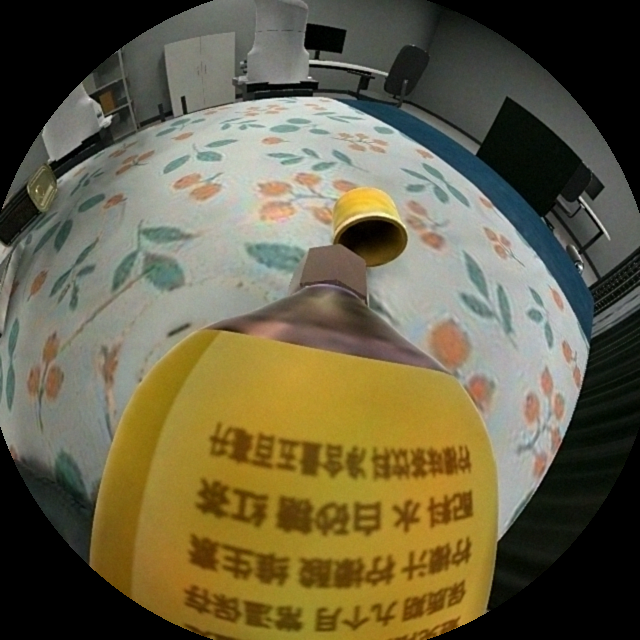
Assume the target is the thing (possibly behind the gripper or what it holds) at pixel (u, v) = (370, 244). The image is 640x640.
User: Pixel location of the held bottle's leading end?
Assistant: (332, 275)
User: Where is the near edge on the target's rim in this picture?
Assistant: (369, 219)
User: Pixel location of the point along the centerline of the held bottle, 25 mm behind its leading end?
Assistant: (324, 329)
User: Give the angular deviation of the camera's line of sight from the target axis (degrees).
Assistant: 48
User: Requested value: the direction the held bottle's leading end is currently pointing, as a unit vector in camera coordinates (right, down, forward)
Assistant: [0.12, -0.75, 0.65]
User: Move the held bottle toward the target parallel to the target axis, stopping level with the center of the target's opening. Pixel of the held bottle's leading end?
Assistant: (329, 240)
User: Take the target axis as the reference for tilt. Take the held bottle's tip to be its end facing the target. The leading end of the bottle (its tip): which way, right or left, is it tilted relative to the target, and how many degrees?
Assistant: Right, 5°
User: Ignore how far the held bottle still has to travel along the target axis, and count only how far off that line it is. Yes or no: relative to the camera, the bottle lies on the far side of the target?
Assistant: No
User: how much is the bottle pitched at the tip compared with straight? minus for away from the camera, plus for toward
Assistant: -18°
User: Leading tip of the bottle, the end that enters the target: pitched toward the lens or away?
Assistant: Away
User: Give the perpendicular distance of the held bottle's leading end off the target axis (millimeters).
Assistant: 17.5
